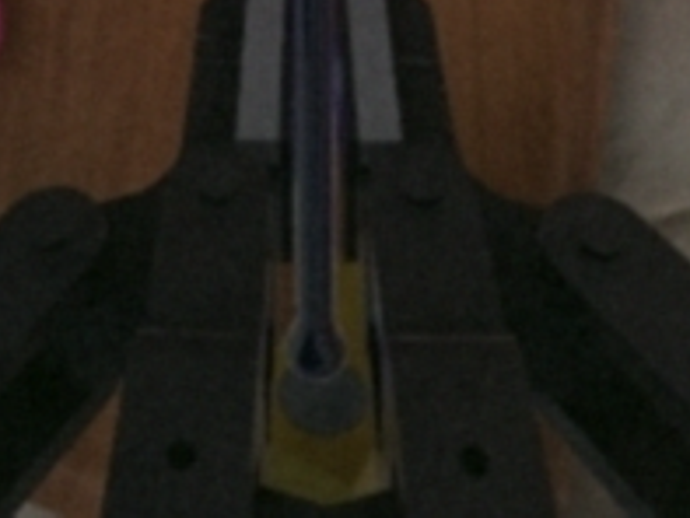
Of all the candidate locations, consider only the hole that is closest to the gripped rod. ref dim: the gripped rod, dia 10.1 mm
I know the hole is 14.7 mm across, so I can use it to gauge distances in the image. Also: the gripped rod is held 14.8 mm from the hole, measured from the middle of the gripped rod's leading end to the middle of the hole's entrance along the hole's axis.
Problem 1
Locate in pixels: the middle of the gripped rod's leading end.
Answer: x=316, y=368

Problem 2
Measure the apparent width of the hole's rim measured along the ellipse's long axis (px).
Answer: 86 px

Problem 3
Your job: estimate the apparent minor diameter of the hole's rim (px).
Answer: 73 px

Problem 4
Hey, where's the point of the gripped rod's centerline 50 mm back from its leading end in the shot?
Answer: x=314, y=92

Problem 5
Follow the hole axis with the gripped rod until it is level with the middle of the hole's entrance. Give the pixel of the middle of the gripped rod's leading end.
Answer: x=313, y=442

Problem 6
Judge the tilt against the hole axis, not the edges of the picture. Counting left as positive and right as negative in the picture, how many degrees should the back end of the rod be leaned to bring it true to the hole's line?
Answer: -2°

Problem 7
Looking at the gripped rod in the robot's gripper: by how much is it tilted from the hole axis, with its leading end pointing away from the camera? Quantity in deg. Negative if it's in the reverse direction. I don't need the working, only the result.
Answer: 0

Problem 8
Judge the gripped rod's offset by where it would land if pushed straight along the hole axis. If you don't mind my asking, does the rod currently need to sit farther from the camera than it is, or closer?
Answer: farther

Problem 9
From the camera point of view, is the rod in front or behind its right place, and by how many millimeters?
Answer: In front, 9 mm

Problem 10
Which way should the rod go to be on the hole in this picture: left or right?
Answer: right

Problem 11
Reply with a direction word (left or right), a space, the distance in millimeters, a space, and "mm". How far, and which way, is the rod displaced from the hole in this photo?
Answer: left 1 mm
